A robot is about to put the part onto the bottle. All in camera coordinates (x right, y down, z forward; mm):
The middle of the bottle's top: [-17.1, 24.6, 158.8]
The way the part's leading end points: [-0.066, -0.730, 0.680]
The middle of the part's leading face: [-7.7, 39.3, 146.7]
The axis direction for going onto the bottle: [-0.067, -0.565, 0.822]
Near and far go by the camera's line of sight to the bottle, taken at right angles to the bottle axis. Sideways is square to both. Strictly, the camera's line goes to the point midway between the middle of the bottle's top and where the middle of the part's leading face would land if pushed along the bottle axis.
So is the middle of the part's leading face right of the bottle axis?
Yes
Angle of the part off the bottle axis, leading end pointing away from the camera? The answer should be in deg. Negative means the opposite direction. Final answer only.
-12
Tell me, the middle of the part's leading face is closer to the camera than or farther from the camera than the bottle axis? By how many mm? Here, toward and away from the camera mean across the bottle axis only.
4.9 mm farther
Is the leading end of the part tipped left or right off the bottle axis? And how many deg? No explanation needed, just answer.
1° left
